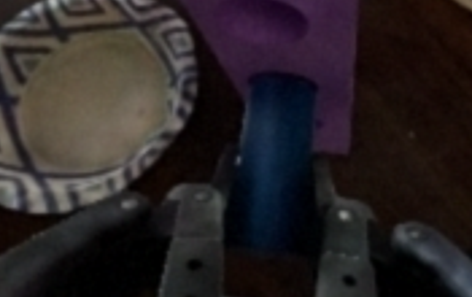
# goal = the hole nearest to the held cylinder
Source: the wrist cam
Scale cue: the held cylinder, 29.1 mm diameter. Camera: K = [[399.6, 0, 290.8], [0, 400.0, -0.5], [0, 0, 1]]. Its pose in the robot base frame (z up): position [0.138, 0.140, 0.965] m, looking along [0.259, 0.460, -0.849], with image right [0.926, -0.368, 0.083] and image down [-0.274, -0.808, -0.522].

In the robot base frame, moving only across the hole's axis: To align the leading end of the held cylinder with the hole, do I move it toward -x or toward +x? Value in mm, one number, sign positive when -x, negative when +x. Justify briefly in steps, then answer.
Move to the right ≈ -0.4 mm, along [0.88, -0.47, 0.02]
Move away from the viewer ≈ 0.4 mm, along [0.02, -0.01, -1.00]
x: -0.4 × 0.88 + 0.4 × 0.02 = -0.3 mm
Answer: 0.3
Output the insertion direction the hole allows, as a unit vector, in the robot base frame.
[0.47, 0.88, 0.00]
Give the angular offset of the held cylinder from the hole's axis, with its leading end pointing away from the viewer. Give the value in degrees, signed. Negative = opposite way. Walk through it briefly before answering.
If it were straight, the held cylinder would be seen about 71° from end-on
It's seen about 65° from end-on
Its rear end leans 71 - 65 = 6° toward the viewer, so its leading end points away from the viewer
Answer: 6
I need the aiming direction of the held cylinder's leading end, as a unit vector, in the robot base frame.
[0.46, 0.88, -0.11]
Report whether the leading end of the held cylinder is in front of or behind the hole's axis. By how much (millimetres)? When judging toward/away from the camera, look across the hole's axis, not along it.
Unclear from this view: probably between 5.0 mm in front and 9.0 mm behind. I'd look again from closer, or from another side.
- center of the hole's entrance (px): (282, 85)
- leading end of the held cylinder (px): (283, 91)
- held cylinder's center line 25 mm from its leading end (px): (276, 150)
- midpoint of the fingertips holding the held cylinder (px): (273, 170)
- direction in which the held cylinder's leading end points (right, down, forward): [0.10, -0.78, 0.62]
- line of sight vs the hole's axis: 70°
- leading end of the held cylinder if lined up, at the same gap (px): (282, 92)
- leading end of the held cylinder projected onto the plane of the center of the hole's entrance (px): (283, 85)
